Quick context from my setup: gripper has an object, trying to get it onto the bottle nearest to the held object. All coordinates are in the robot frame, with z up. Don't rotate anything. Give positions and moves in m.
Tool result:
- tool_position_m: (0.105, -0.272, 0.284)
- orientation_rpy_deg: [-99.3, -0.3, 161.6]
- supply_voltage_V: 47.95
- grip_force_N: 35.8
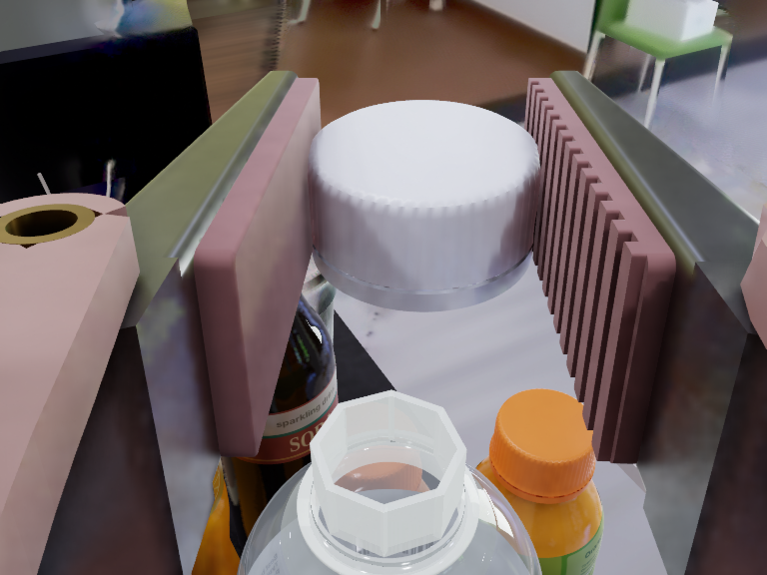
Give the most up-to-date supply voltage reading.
47.95 V
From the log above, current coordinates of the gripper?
(0.105, -0.272, 0.284)
